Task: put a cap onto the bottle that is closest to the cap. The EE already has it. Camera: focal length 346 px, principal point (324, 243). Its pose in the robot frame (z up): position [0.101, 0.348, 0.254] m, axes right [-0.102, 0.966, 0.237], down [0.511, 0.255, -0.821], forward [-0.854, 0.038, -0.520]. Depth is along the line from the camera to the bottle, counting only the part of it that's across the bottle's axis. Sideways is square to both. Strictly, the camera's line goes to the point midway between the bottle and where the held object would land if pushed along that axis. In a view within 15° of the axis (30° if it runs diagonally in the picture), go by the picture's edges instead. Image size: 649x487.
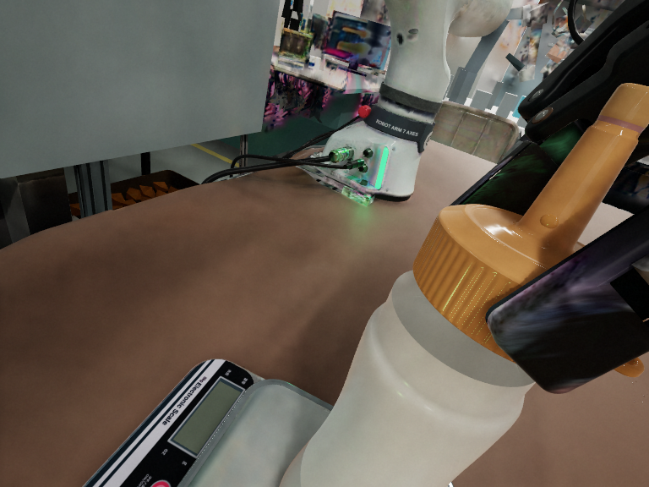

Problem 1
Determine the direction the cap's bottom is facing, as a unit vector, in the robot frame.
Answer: [0.07, -0.04, -1.00]

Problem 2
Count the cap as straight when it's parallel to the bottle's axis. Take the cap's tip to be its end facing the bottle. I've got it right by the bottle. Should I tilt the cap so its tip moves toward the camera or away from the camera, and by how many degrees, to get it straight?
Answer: Tip away from the camera, 5°

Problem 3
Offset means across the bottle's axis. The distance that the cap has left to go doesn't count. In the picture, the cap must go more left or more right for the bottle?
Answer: More left

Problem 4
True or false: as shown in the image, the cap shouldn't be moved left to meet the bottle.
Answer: False

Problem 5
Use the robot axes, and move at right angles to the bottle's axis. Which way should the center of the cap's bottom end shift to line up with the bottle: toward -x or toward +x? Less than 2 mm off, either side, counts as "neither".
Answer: neither

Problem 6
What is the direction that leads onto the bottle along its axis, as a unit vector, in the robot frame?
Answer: [0.00, 0.00, -1.00]

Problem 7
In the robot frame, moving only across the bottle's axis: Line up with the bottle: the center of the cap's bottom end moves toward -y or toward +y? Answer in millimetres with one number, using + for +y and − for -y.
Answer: -5.8

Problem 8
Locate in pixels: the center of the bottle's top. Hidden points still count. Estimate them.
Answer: (447, 346)

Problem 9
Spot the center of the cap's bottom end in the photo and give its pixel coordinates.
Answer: (499, 302)

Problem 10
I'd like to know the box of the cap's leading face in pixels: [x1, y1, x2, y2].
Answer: [412, 251, 599, 379]

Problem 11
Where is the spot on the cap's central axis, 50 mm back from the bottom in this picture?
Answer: (615, 131)

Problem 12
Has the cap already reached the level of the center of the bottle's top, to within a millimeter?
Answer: No

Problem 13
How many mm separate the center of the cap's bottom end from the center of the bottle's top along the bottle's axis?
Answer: 22.4 mm

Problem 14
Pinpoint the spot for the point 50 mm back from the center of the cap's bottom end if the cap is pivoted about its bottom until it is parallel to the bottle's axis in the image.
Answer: (615, 131)

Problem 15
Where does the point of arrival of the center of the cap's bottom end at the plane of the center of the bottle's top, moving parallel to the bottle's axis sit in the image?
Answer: (464, 352)
